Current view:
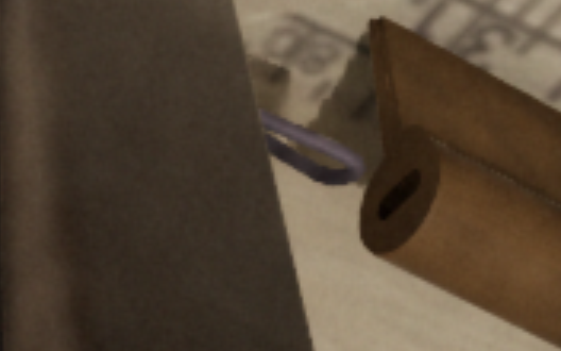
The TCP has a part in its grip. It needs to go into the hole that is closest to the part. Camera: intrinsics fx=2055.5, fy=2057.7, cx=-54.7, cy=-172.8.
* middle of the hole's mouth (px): (399, 194)
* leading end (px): (358, 177)
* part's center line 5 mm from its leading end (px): (313, 153)
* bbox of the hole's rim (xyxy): [377, 168, 420, 220]
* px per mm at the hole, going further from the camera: 5.8
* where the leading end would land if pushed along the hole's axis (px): (407, 202)
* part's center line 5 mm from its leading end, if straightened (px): (313, 154)
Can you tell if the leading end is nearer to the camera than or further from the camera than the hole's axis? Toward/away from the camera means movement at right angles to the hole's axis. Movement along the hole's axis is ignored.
nearer
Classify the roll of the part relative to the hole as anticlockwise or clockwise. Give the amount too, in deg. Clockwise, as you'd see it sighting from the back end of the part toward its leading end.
clockwise, 8°
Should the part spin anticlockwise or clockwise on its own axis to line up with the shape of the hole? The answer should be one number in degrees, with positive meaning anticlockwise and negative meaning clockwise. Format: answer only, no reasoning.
8
